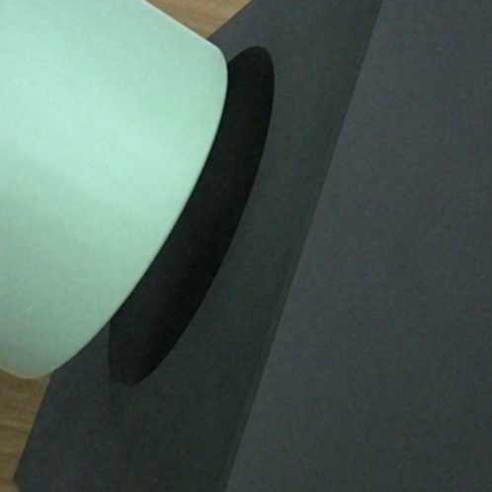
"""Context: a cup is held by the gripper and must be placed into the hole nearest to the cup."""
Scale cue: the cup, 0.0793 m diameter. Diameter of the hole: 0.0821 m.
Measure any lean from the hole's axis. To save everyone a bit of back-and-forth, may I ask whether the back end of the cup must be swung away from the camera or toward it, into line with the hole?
Away
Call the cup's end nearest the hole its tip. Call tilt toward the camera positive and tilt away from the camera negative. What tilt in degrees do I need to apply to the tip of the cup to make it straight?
+6°
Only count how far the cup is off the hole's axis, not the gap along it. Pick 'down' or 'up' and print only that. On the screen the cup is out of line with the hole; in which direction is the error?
down
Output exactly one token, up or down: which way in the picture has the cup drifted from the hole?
down
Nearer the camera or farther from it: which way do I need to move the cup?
Farther from it.
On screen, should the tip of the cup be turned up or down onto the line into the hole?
up
